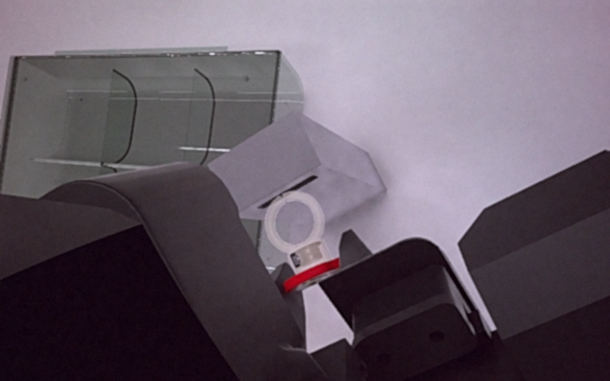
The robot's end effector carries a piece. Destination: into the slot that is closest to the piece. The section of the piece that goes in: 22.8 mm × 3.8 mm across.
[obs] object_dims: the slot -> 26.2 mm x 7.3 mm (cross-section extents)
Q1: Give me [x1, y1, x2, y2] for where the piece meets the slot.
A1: [210, 120, 370, 280]
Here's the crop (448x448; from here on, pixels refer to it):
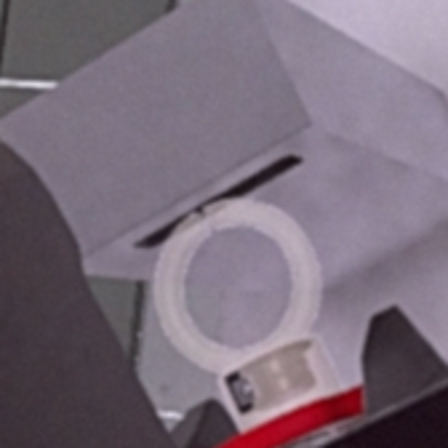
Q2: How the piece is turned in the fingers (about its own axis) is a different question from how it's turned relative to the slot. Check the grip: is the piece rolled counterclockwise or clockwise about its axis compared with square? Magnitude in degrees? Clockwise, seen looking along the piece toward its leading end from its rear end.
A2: 1° counterclockwise
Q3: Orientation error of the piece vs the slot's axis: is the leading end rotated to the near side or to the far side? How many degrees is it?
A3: 0°
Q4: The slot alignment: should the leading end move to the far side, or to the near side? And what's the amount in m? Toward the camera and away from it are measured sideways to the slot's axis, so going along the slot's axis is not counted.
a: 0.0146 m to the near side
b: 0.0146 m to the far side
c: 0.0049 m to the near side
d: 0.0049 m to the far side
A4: d
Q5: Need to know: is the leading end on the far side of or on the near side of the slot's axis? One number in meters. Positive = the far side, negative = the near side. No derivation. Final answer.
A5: -0.0049
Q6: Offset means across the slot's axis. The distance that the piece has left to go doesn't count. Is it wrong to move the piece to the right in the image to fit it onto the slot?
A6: No
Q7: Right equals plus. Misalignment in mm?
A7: -2.3 mm
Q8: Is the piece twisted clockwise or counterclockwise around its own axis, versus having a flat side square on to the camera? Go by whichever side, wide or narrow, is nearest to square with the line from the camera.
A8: counterclockwise
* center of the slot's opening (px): (217, 203)
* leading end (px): (202, 210)
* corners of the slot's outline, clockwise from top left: (127, 246), (288, 153), (307, 159), (151, 250)
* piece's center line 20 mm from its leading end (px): (263, 346)
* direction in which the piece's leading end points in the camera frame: [-0.41, -0.88, 0.26]
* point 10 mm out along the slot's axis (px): (247, 268)
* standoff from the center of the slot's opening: 0.0014 m
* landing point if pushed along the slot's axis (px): (198, 201)
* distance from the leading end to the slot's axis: 0.0054 m
